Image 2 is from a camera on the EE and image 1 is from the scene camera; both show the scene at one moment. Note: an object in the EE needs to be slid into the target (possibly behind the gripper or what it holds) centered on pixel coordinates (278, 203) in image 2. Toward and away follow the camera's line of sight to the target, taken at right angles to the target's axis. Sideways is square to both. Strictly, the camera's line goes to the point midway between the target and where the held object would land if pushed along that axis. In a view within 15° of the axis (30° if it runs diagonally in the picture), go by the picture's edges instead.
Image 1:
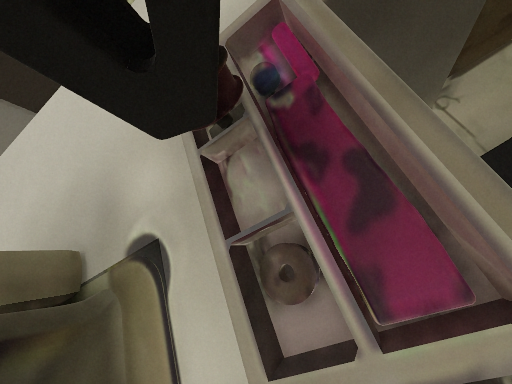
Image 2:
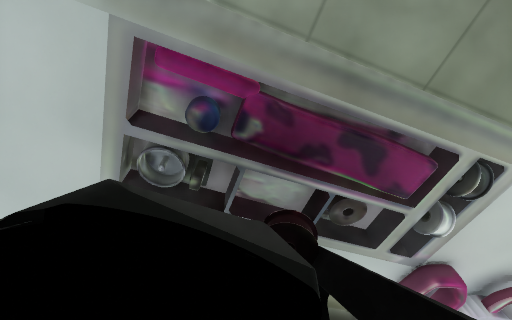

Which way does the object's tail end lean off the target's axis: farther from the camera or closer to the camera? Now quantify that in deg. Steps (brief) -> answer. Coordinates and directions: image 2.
If it were straight, the object would be seen about 50° from end-on
It's seen about 37° from end-on
Its tail end leans 50 - 37 = 13° closer to the camera, so its leading end points farther from the camera
Final answer: 13° closer
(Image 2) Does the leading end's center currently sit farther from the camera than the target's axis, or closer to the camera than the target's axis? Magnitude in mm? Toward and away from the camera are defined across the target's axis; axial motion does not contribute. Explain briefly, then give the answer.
Image 2: leading end at (288, 234), target at (278, 203)
Image 1: leading end at (209, 102), target at (237, 175)
Let g be the gap along the axis, d the offset away from image 2's camera, and s the offset to the right in image 2
s ≈ 2.0 mm
In image 2 it looks 11.2 mm out along the axis: 0.68 g + 0.73 d - 0.01 s = 11.2
In image 1 it looks -13.3 mm across the axis (down is positive): 1.0 d + 0.05 s = -13.3
Solving: g = 30.9 mm, d = -13.4 mm
Final answer: 13.4 mm closer
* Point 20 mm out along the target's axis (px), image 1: (205, 156)
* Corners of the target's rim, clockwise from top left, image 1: (198, 152), (248, 116), (291, 206), (225, 240)
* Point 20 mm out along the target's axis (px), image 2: (283, 235)
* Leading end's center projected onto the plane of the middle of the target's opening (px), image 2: (279, 181)
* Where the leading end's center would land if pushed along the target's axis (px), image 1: (258, 149)
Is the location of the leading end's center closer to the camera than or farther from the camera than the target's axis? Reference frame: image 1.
Closer
